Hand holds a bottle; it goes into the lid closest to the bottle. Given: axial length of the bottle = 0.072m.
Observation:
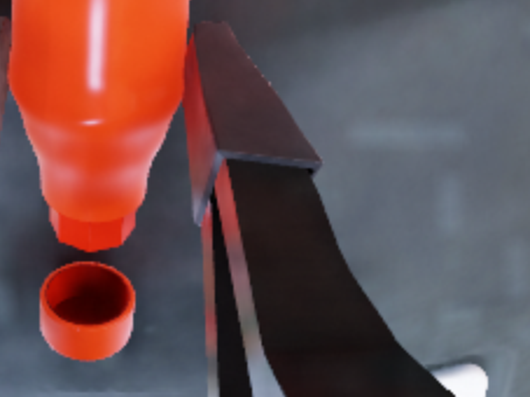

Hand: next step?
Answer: Move the bottle 4.9 mm farther from the camera. Then guide it straight in.
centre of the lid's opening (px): (87, 293)
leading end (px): (92, 223)
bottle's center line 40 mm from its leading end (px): (99, 40)
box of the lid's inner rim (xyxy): [47, 265, 127, 323]
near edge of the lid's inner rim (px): (86, 324)
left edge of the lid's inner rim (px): (47, 291)
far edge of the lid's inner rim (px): (88, 265)
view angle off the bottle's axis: 47°
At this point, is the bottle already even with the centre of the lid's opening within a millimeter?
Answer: no
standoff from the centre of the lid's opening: 26.1 mm
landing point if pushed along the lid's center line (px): (88, 310)
